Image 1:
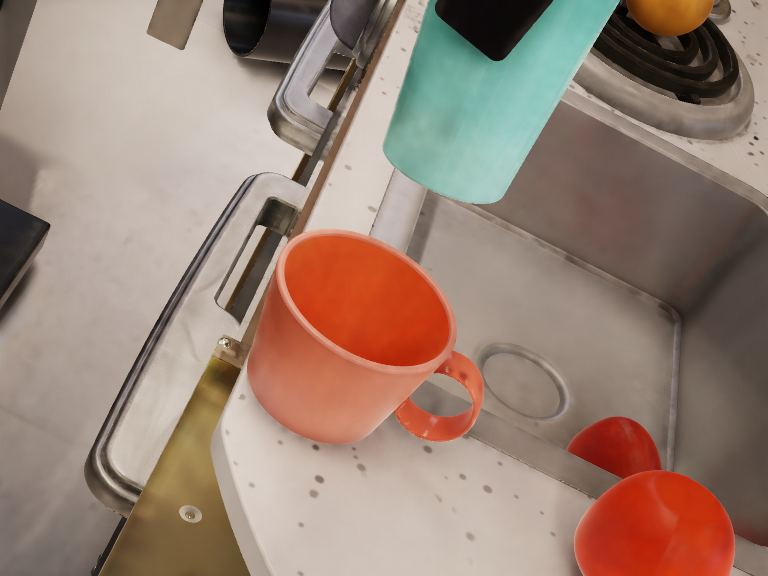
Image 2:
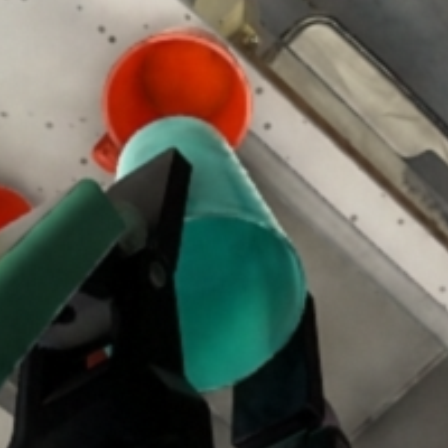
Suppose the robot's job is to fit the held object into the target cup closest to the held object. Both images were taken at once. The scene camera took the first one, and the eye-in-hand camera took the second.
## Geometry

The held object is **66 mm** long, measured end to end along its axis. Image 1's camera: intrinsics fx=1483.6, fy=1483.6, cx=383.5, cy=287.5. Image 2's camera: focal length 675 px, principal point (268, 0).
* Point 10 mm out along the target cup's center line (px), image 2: (174, 115)
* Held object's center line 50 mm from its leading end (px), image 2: (197, 264)
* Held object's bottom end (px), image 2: (175, 167)
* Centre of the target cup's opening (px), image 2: (177, 106)
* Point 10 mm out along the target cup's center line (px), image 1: (383, 273)
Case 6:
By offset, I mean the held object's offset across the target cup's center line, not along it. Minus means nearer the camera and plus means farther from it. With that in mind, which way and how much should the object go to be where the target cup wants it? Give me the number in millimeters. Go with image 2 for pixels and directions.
-2.7 mm
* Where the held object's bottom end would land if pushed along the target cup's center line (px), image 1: (373, 285)
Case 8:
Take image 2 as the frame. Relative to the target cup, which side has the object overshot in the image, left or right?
Right
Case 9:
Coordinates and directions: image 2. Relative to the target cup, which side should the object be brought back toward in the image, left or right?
Left
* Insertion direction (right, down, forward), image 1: [-0.42, 0.69, 0.59]
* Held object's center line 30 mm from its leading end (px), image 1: (484, 76)
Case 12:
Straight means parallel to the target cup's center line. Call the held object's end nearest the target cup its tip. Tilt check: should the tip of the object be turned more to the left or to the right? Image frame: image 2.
right
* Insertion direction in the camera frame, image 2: [-0.03, -0.19, 0.98]
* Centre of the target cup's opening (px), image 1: (369, 296)
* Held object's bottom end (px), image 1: (442, 171)
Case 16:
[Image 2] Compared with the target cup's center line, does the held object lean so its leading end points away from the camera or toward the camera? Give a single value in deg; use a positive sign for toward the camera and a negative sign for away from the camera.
+1
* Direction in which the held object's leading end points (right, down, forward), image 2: [-0.24, -0.25, 0.94]
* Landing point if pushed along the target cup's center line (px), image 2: (187, 116)
